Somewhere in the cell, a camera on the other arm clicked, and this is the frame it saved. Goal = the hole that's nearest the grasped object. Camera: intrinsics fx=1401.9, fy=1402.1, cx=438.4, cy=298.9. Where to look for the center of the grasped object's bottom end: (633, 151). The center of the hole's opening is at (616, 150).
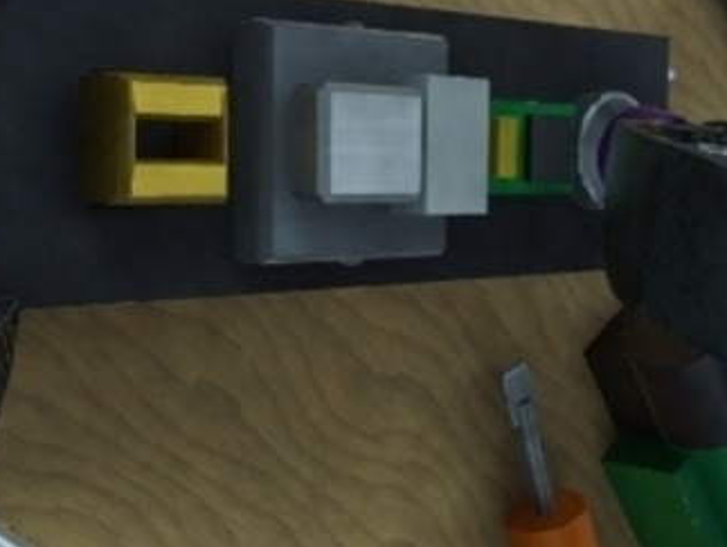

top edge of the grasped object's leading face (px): (640, 105)
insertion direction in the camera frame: [-0.70, -0.08, 0.71]
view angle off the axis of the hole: 51.3°
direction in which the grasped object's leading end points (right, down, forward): [-0.48, -0.30, 0.82]
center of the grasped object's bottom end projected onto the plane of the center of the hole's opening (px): (617, 151)

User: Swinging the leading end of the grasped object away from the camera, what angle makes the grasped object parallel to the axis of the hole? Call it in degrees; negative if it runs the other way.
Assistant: -14.6

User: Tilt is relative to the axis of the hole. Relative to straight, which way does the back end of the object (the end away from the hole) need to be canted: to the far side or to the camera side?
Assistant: Far side

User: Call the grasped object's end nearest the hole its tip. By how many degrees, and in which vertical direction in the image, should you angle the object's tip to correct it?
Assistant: 12.0° down

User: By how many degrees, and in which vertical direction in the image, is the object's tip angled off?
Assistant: 12.0° up

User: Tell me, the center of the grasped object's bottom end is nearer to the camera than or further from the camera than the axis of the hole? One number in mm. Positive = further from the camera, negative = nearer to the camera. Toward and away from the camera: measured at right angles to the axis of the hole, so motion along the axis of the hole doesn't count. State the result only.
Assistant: 0.3
